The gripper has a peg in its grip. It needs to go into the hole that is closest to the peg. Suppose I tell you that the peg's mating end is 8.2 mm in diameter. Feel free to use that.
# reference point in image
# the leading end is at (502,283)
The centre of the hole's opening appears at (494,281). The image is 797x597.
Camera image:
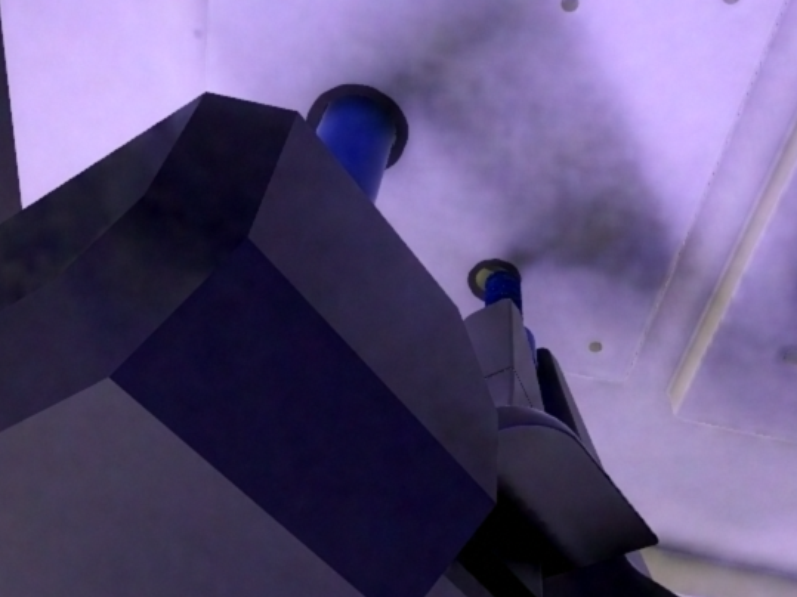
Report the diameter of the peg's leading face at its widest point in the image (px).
36
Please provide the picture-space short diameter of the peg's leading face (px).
28
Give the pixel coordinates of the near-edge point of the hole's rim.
(494,266)
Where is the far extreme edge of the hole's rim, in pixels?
(493,295)
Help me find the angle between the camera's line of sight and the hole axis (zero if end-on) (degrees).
37
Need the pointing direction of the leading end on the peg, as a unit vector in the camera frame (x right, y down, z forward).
[0.04, -0.59, 0.80]
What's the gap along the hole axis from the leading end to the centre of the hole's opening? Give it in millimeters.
5 mm
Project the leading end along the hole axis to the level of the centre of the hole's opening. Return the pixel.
(503,269)
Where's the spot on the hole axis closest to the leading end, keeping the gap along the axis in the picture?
(493,295)
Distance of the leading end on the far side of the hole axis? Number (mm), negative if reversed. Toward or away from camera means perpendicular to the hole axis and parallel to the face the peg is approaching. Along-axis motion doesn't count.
-3
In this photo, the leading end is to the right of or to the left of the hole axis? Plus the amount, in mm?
2 mm right
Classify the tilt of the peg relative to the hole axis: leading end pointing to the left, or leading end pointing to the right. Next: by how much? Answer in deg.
3° left
